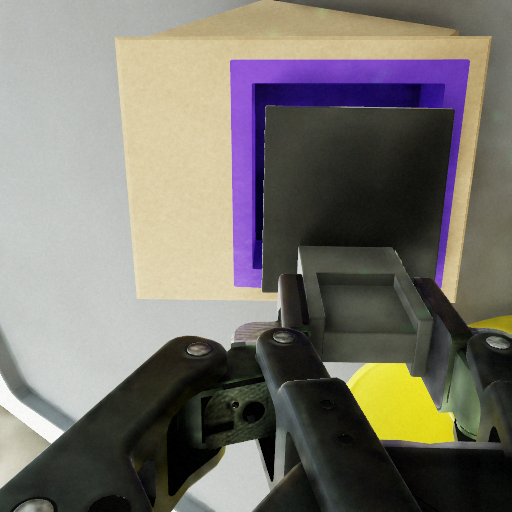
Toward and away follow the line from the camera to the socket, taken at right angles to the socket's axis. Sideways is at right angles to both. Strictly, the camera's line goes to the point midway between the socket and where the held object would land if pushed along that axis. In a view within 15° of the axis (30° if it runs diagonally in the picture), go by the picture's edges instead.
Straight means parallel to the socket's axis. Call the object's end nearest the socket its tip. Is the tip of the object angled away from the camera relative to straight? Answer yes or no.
no
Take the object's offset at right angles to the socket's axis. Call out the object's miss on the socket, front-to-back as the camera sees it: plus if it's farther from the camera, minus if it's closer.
+5.8 mm
